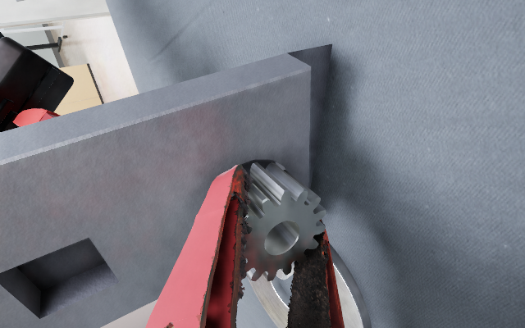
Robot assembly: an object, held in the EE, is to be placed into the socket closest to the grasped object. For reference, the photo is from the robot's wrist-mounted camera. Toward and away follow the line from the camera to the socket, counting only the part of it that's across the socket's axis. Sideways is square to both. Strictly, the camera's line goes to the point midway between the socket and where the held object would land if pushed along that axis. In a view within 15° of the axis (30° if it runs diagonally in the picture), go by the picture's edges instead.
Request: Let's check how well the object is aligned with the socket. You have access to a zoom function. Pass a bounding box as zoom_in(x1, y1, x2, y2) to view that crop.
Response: zoom_in(150, 110, 330, 290)
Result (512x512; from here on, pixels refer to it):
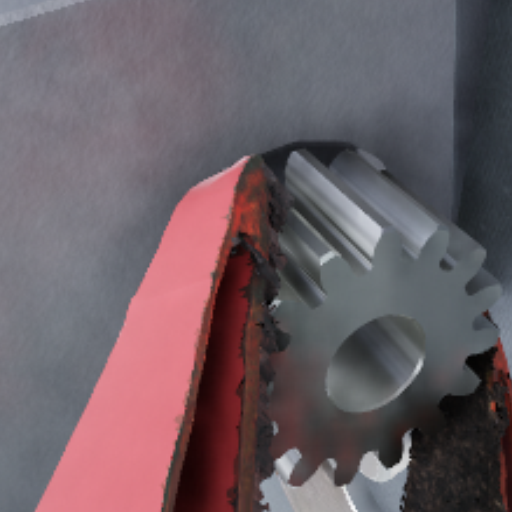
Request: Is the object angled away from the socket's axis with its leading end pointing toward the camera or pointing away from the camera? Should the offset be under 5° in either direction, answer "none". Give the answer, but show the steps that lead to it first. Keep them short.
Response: If it were straight, the object would be seen about 50° from end-on
It's seen about 42° from end-on
Its tail end leans 50 - 42 = 8° toward the camera, so its leading end points away from the camera
So: away
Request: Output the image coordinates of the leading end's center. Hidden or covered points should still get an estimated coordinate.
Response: (294,269)
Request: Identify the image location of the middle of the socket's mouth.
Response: (282,254)
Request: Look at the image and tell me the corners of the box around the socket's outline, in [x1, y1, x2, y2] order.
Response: [153, 140, 397, 354]
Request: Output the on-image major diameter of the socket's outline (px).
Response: 271 px
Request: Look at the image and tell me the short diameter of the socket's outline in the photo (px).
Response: 178 px
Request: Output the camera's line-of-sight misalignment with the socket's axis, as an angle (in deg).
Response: 49°
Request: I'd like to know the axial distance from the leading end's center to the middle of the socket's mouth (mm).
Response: 4.0 mm
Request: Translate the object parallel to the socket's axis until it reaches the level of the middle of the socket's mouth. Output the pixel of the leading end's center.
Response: (283,254)
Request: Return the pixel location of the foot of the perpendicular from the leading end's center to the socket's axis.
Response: (293,269)
